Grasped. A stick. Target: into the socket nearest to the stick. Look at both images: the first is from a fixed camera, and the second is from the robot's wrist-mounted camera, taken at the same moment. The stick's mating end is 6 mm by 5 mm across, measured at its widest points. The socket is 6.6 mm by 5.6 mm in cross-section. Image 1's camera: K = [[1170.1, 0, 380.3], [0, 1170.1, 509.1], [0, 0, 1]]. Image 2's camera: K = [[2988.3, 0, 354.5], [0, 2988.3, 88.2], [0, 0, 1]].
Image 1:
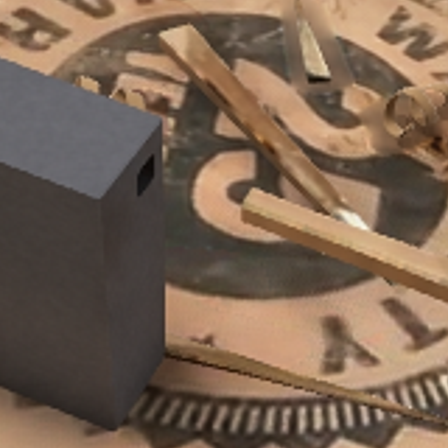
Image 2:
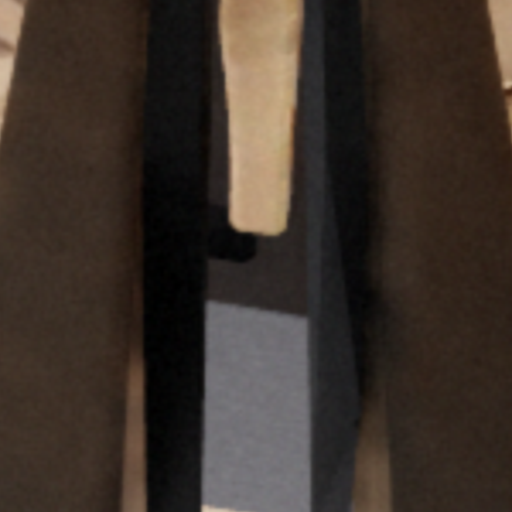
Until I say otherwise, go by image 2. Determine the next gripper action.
Shift the stick 3 mm to the left and 8 mm away from the viewer. Then push it straight in.
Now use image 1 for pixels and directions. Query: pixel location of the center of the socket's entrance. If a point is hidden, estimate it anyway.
x=146, y=175
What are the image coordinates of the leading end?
x=247, y=204
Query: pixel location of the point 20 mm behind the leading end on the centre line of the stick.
x=361, y=247
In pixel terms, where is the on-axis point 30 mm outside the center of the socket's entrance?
x=308, y=236
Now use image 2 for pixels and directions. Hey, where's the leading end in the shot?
x=260, y=210
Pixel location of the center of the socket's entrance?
x=224, y=233
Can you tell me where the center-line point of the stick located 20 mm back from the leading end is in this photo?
x=261, y=108
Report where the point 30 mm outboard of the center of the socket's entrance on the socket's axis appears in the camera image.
x=219, y=86
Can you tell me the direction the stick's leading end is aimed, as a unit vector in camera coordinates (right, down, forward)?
[-0.03, 0.46, 0.89]
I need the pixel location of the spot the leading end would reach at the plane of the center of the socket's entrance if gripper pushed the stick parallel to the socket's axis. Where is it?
x=261, y=304
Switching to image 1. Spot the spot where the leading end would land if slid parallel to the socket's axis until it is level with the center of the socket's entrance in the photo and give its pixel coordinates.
x=131, y=161
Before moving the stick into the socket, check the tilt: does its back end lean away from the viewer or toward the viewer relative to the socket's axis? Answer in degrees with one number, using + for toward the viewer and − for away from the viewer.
1
